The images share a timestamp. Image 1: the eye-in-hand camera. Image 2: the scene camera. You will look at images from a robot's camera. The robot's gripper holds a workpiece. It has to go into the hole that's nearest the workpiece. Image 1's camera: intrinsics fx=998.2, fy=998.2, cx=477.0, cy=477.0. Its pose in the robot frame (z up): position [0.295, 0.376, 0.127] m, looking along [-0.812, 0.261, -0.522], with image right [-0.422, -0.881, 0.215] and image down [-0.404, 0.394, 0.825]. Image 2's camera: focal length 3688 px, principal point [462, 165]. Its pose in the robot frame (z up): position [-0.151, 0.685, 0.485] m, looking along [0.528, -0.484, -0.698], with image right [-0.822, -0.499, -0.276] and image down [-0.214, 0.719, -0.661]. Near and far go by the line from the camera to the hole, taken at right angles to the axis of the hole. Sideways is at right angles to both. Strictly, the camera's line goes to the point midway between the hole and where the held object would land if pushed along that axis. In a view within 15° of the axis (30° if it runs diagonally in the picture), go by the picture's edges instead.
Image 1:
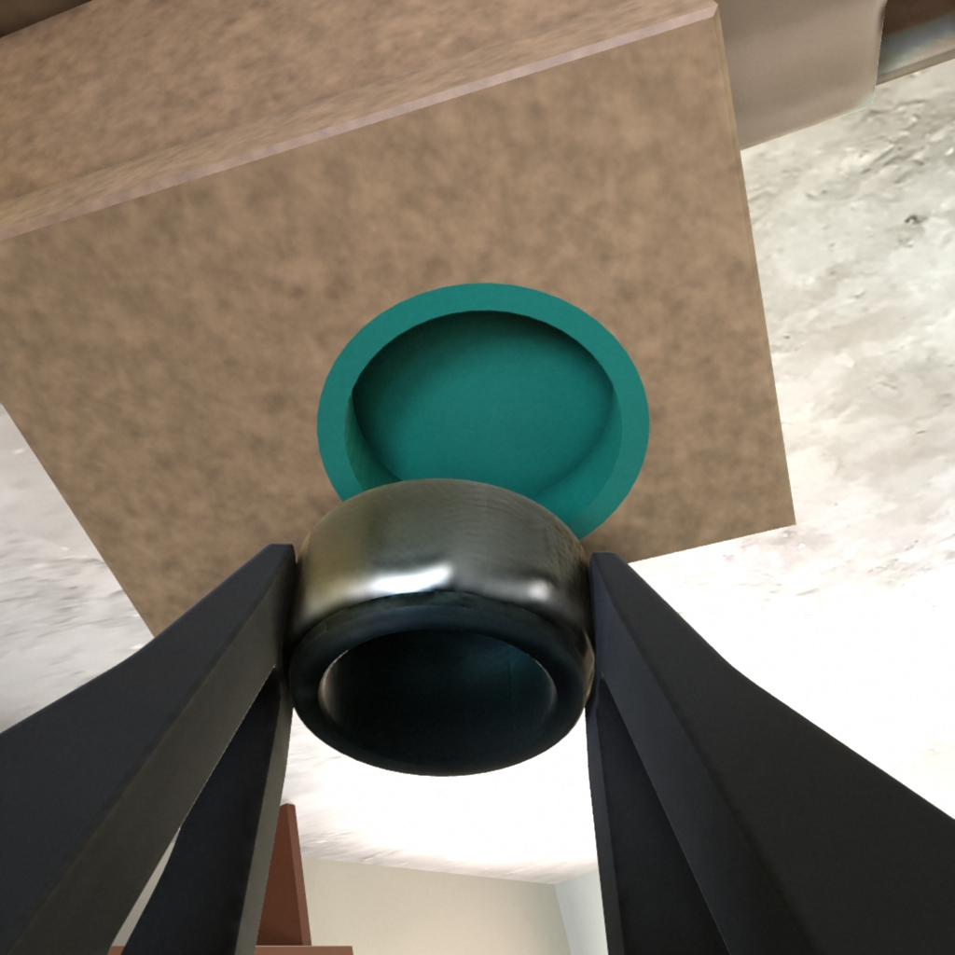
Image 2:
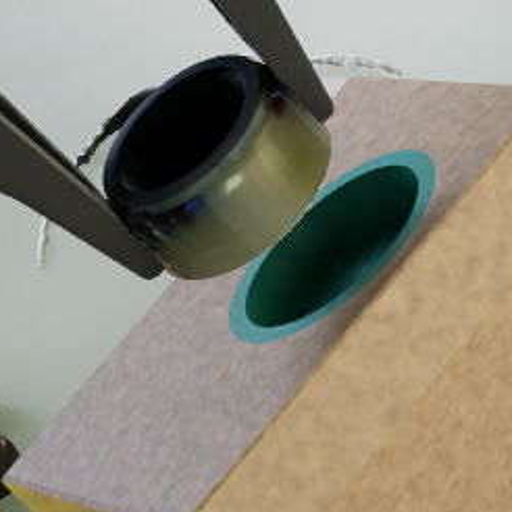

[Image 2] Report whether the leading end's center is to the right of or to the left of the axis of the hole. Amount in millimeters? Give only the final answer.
left, 4.9 mm

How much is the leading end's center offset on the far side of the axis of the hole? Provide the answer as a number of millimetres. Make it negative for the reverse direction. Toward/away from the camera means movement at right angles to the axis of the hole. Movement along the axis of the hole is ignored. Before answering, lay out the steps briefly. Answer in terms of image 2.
Image 2: leading end at [246, 198], hole at [331, 245]
Image 1: leading end at [443, 577], hole at [483, 438]
Let g be the gap along the axis, d the offset away from image 2's camera, and s the offset to the right in image 2
s ≈ -4.9 mm
In image 2 it looks 14.9 mm out along the axis: 0.92 g + 0.38 d = 14.9
In image 1 it looks 16.9 mm out along the axis: 0.53 g - 0.85 d + 0.03 s = 16.9
Solving: g = 19.5 mm, d = -7.9 mm
Answer: -7.9

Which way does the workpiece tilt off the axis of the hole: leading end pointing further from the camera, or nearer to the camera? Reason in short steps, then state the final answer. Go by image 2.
Leading end at [246, 198]
10 mm back along its center line: [210, 159]
If it were straight, that would be at [207, 156]
The difference has a component of 3.5 px nearer to the camera
At about 2.15 px/mm, that's 3.5 / 2.15 = 1.6 mm
Its tail end leans asin(1.6 / 10) = 9° that way, so its leading end points further from the camera
Answer: further
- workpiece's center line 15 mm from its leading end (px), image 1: [439, 680]
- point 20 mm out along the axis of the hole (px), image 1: [484, 528]
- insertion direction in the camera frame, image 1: [-0.01, -0.56, 0.83]
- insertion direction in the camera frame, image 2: [0.61, 0.69, 0.39]
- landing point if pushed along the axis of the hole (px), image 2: [321, 278]
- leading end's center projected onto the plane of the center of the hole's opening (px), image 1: [446, 486]
